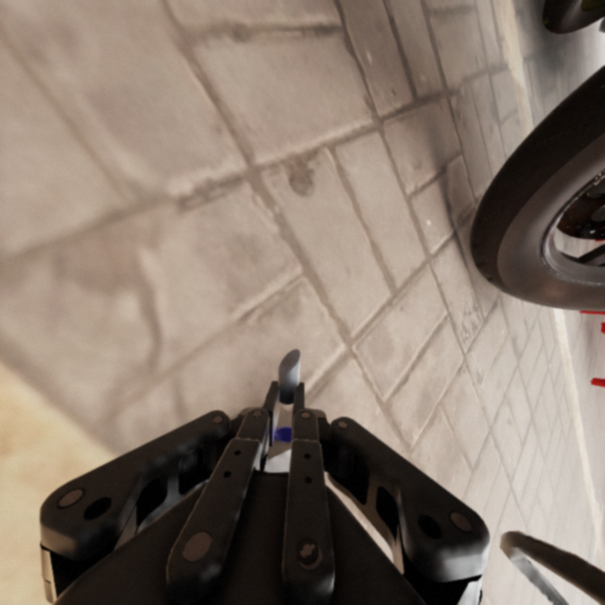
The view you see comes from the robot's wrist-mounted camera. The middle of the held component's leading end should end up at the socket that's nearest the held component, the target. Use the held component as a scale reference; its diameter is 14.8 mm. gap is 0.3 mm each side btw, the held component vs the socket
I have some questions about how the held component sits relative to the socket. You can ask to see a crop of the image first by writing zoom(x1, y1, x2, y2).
zoom(210, 310, 370, 470)
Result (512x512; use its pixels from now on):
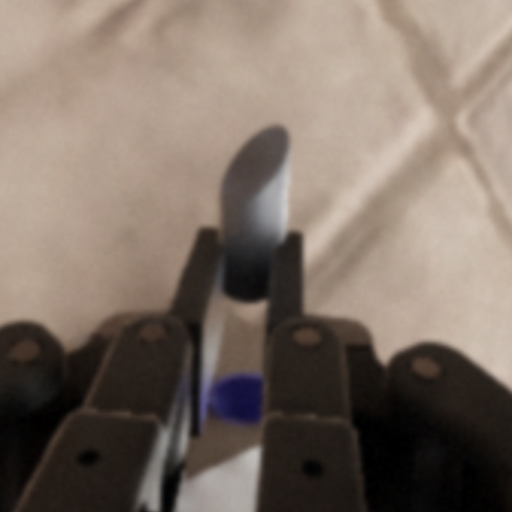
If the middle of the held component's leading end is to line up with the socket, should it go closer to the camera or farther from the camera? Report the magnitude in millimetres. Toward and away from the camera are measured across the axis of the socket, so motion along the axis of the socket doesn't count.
2 mm closer
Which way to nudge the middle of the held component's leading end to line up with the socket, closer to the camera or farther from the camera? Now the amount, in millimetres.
2 mm closer
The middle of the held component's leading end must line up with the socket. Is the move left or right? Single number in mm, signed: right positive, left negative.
0
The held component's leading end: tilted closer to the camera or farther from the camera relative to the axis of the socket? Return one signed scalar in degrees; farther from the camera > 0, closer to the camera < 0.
+10.5
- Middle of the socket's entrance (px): [245, 397]
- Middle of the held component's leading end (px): [248, 287]
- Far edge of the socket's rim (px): [246, 376]
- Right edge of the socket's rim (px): [281, 398]
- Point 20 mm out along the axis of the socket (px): [250, 305]
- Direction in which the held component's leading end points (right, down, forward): [-0.05, 0.99, 0.16]
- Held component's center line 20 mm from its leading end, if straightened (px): [253, 197]
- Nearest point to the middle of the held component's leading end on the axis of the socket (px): [250, 291]
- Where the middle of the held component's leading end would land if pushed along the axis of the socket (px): [244, 392]
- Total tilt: 10.5 degrees
